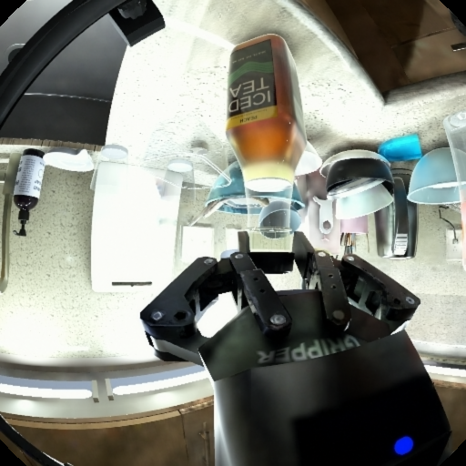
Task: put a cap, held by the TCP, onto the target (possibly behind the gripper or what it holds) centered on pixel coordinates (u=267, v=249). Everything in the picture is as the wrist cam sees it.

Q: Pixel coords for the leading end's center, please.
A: (269, 252)

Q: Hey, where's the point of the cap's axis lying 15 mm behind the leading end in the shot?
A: (269, 271)

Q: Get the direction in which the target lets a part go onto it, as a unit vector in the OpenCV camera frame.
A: [0.03, -1.00, 0.06]

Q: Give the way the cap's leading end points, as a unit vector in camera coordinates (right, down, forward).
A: [0.03, -0.99, 0.12]

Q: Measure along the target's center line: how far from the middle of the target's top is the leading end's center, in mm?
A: 3 mm

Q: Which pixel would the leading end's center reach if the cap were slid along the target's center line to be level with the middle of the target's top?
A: (269, 249)

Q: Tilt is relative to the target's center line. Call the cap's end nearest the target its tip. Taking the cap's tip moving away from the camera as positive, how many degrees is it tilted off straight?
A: 4°

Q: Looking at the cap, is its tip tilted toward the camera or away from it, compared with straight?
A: away

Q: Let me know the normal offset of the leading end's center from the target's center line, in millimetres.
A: 2 mm
